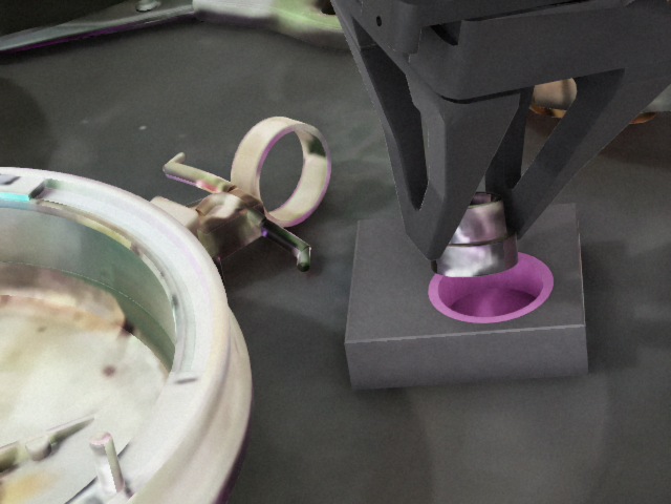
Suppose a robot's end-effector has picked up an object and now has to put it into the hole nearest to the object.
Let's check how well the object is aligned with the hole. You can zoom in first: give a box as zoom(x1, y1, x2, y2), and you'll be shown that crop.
zoom(360, 150, 600, 390)
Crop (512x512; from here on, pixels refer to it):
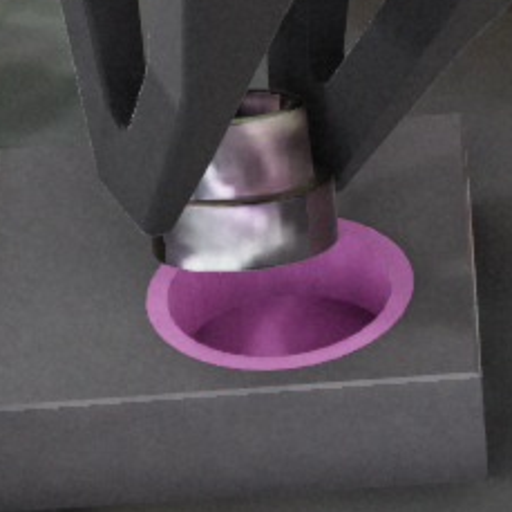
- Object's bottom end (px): [245, 246]
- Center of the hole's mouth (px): [279, 289]
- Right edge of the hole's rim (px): [392, 276]
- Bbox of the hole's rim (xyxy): [167, 225, 392, 357]
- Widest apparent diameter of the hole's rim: 226 px
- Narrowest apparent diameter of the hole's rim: 130 px
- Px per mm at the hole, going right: 7.6
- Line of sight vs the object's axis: 75°
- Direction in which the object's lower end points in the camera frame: [0.10, 0.96, 0.25]
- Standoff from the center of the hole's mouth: 6.2 mm
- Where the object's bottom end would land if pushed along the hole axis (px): [250, 285]
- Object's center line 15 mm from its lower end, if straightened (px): [233, 151]

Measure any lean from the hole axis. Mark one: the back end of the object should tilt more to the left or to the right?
left

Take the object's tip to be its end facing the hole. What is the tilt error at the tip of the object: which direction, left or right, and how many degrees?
Left, 2°

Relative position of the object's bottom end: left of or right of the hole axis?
Left

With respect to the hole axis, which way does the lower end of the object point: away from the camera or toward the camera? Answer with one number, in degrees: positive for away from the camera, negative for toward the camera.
-19

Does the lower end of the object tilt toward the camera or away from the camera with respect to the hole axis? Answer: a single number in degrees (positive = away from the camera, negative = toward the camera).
-19

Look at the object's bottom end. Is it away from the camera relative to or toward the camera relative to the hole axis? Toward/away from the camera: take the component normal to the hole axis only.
Away
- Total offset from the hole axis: 4.1 mm
